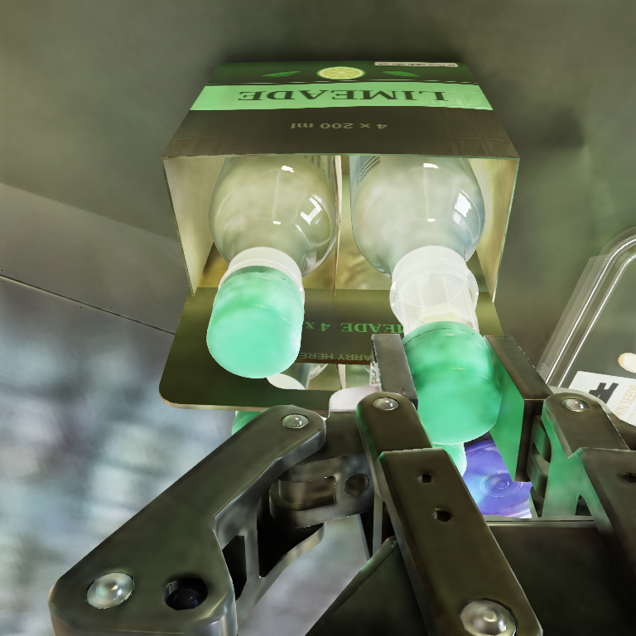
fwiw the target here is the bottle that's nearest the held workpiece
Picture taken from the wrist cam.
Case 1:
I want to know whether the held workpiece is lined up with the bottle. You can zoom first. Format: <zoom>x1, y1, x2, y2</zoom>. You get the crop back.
<zoom>370, 260, 540, 430</zoom>
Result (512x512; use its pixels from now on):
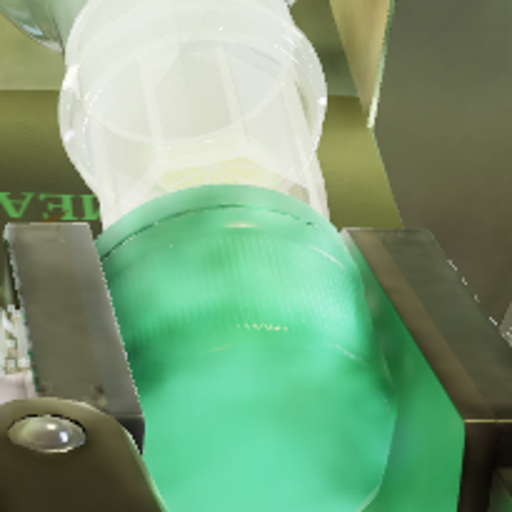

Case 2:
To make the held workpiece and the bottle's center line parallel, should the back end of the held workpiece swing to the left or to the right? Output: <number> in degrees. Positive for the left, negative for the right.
1.0

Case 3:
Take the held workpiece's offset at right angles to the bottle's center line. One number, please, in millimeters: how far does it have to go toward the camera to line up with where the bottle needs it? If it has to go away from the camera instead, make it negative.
+5 mm

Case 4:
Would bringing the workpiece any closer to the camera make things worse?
No

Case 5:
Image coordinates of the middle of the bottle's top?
(218, 237)

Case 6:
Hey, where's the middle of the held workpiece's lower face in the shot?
(211, 293)

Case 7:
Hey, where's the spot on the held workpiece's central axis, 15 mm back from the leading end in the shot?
(237, 408)

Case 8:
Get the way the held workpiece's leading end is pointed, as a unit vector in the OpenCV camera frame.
[0.02, -0.59, 0.81]

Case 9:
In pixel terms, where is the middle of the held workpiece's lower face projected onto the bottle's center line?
(221, 252)

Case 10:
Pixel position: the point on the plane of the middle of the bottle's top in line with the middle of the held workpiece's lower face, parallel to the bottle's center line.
(208, 278)

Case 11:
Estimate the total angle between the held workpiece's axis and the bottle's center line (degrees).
1.4
